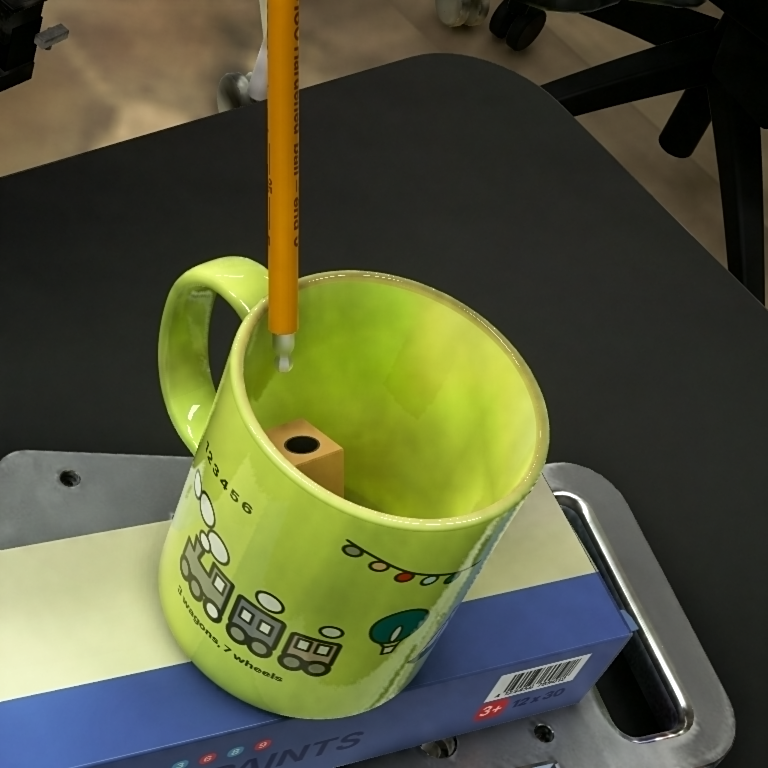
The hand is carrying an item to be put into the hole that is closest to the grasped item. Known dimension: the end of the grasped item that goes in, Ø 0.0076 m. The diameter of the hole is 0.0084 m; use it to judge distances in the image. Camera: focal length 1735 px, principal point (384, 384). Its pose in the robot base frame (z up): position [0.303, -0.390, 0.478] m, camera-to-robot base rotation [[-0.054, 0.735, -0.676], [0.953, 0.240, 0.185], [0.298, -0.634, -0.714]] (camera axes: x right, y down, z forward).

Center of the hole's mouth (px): (302, 444)
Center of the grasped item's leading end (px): (283, 370)
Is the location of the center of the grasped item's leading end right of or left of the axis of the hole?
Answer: Left
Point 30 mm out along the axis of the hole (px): (299, 344)
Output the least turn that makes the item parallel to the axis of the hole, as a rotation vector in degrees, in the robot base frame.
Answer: [1, 6, 2]
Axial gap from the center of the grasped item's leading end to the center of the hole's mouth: 21.1 mm
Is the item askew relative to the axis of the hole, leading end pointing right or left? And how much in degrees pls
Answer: Left, 1°
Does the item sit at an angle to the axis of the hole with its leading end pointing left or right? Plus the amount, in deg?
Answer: Left, 1°
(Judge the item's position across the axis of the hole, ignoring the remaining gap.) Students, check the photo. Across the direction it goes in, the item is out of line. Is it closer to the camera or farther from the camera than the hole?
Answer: Farther
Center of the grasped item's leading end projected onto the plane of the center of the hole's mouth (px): (285, 440)
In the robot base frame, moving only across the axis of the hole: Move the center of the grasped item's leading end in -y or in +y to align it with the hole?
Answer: +y
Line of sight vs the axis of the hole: 59°
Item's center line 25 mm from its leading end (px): (283, 279)
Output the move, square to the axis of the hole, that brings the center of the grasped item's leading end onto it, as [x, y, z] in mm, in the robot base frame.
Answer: [2.0, 4.2, 2.1]
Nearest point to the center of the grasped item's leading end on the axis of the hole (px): (300, 374)
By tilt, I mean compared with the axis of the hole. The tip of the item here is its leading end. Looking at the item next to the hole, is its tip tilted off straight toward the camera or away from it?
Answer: Its tip is tilted off toward the camera.
